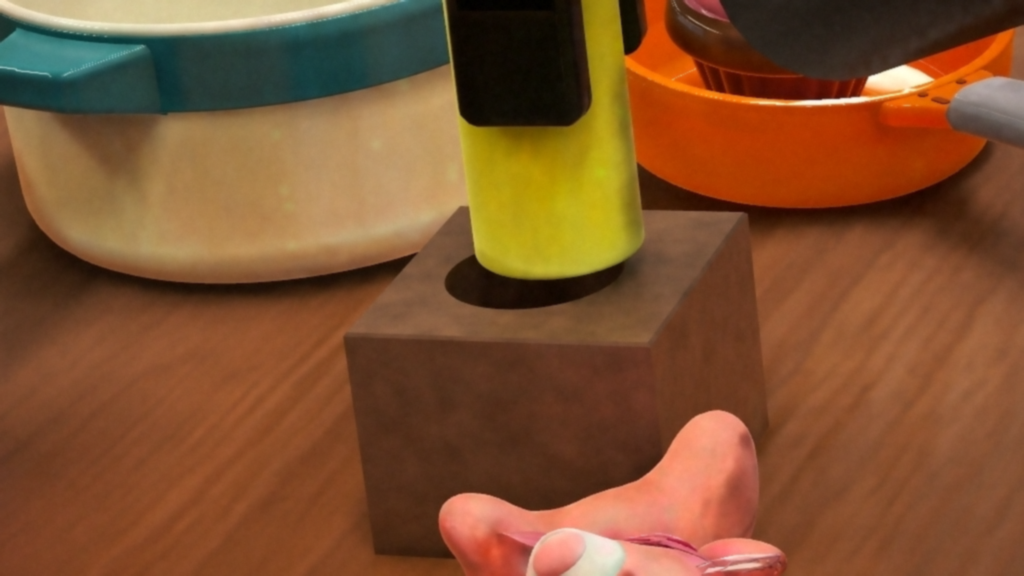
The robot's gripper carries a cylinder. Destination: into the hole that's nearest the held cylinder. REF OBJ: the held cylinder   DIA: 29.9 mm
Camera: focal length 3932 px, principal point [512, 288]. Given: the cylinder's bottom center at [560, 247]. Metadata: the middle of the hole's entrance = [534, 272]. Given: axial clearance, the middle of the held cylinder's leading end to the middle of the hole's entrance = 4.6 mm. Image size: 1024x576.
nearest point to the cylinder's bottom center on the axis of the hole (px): [531, 249]
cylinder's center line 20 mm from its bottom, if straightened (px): [547, 141]
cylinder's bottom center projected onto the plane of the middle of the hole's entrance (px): [563, 271]
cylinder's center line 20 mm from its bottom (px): [547, 141]
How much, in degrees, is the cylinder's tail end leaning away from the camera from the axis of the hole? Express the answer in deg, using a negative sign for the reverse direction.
0
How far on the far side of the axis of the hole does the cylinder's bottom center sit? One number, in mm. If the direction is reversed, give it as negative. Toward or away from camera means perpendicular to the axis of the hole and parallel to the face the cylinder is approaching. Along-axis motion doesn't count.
-1
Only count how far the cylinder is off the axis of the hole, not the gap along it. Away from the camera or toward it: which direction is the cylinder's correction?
Away from the camera.
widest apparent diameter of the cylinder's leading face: 170 px
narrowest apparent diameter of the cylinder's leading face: 64 px
